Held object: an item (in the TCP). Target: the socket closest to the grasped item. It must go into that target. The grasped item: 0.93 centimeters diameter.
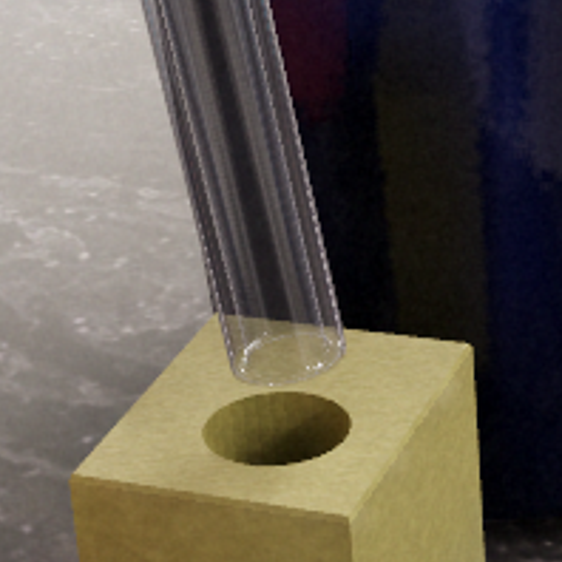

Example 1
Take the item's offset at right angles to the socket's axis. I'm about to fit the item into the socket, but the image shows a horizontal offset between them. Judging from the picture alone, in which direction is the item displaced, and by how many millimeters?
Right, 1.5 mm.
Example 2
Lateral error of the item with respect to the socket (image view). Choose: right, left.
Right
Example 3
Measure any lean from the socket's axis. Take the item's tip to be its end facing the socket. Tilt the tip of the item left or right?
Left
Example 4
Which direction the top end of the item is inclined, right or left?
It is inclined to the left.
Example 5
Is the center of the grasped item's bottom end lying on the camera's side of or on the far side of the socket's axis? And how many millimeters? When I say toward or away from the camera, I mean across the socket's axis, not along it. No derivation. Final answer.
4.4 mm to the camera's side
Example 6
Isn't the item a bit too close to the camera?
Yes
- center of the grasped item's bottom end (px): (288, 357)
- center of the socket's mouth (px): (276, 428)
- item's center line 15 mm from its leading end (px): (248, 188)
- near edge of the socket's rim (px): (279, 465)
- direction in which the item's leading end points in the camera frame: [0.23, 0.90, 0.38]
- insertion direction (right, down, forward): [0.10, 0.91, 0.39]
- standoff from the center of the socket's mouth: 8.6 mm
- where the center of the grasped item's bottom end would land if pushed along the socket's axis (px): (297, 453)
